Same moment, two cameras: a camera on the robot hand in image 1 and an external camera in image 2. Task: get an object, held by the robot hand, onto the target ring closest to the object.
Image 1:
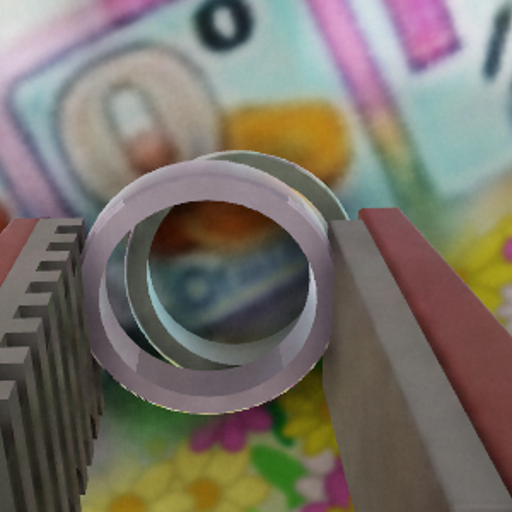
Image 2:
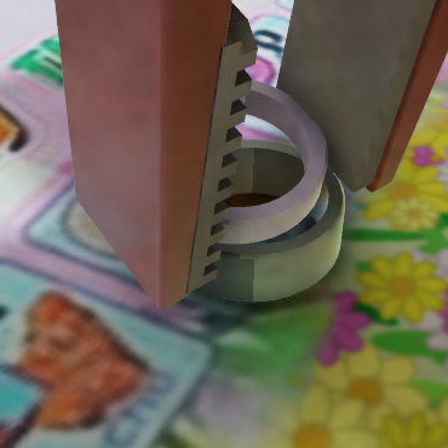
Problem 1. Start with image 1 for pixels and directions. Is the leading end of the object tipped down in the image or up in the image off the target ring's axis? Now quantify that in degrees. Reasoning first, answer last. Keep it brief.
Leading end at (208, 282)
10 mm back along its center line: (208, 331)
If it were straight, that would be at (215, 305)
The difference has a component of 26.2 px down in the image
At about 11.7 px/mm, that's 26.2 / 11.7 = 2.2 mm
Its rear end leans asin(2.2 / 10) = 13° that way, so its leading end points up in the image
So: Up, 13 deg

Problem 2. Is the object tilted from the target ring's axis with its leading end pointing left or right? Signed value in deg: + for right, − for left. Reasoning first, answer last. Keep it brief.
Leading end at (208, 282)
10 mm back along its center line: (208, 331)
If it were straight, that would be at (215, 305)
The difference has a component of 6.8 px left
At about 12.01 px/mm, that's 6.8 / 12.01 = 0.6 mm
Its rear end leans asin(0.6 / 10) = 3° that way, so its leading end points right
So: +3

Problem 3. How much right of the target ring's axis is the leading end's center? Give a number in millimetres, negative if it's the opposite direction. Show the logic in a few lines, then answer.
Leading end at (208, 282), target ring at (243, 272)
Gap along the axis ≈ 5.9 mm
Pushed straight on, it lands at (204, 271)
Its miss has a component of 39.0 px left
Scale that way ≈ 9.7 px/mm
Offset = 39.0 / 9.7 = 4.0 mm
So: -4.0
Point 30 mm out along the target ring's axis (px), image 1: (291, 354)
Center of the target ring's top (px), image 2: (254, 193)
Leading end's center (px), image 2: (229, 168)
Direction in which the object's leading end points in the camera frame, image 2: [-0.23, 0.65, 0.72]
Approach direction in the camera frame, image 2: [-0.13, 0.81, 0.58]
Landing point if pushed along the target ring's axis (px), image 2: (228, 203)
